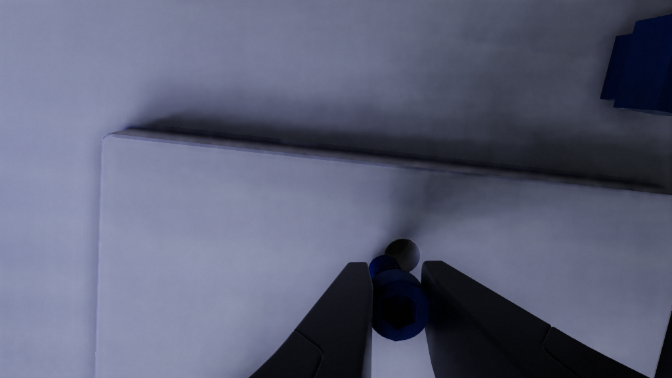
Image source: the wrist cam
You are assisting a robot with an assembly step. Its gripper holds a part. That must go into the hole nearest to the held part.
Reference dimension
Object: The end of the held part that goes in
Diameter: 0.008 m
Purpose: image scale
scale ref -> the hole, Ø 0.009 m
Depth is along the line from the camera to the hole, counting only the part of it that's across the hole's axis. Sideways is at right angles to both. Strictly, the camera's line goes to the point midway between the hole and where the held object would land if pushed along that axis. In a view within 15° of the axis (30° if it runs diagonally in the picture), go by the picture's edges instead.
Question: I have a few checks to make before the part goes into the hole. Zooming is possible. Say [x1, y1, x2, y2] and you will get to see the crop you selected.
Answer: [310, 210, 450, 350]
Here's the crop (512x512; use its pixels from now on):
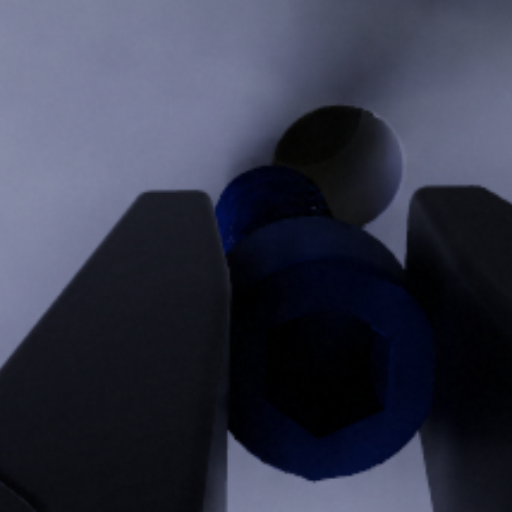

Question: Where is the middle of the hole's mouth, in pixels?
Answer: (337, 169)

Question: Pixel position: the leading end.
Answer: (269, 220)

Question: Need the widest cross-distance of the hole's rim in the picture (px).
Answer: 130

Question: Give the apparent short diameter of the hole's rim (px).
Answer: 122

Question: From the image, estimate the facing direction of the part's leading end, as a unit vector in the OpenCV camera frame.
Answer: [-0.01, -0.12, 0.99]

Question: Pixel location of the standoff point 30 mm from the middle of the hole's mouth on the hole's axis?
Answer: (443, 354)

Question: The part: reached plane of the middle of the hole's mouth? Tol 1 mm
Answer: Yes

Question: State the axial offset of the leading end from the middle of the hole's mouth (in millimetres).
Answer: 0.6

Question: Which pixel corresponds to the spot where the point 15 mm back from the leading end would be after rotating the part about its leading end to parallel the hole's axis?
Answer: (306, 307)

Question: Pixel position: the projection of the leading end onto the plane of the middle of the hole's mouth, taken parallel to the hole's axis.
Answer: (268, 216)

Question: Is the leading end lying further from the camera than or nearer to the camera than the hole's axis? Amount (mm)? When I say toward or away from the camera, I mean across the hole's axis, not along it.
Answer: 0.9 mm further

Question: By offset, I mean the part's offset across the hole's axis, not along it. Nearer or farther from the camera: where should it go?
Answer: nearer

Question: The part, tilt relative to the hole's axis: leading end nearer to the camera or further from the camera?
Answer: Further
